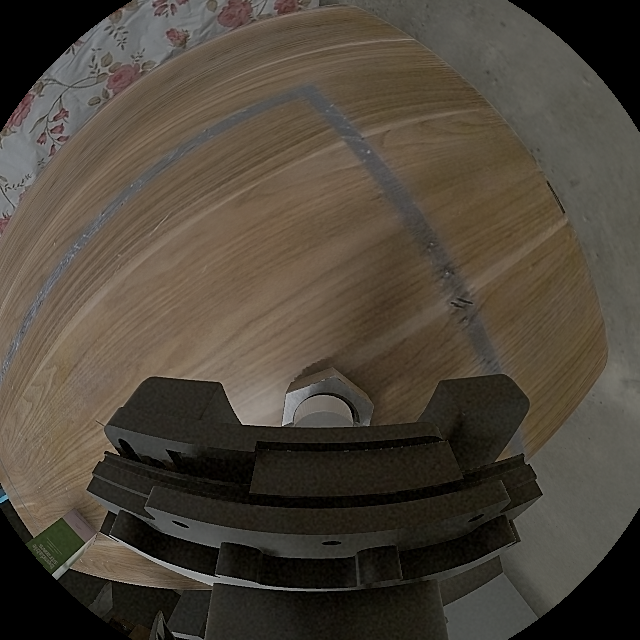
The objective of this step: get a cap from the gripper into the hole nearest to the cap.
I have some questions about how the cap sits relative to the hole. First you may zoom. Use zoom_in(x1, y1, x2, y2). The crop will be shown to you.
zoom_in(260, 350, 380, 470)
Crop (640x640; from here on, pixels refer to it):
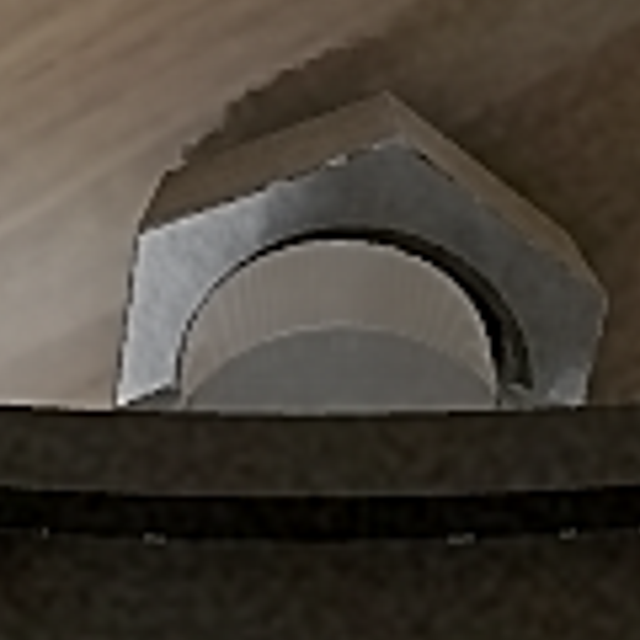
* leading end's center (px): (336, 370)
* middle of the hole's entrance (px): (352, 395)
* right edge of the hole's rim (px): (516, 385)
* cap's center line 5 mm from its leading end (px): (337, 393)
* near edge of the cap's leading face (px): (330, 239)
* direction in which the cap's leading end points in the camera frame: [-0.01, -0.22, 0.98]
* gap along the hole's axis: 5.5 mm
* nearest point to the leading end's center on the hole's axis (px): (353, 412)
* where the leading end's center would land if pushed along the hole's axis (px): (336, 353)

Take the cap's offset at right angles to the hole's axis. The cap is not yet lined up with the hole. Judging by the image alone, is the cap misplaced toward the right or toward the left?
Toward the left

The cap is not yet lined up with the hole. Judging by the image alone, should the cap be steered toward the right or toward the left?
Toward the right

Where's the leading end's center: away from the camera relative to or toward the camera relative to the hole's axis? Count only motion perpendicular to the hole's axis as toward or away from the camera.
toward

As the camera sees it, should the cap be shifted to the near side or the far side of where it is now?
the far side

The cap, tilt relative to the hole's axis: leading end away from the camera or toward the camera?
toward

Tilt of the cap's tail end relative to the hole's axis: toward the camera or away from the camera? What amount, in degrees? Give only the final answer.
away, 13 deg
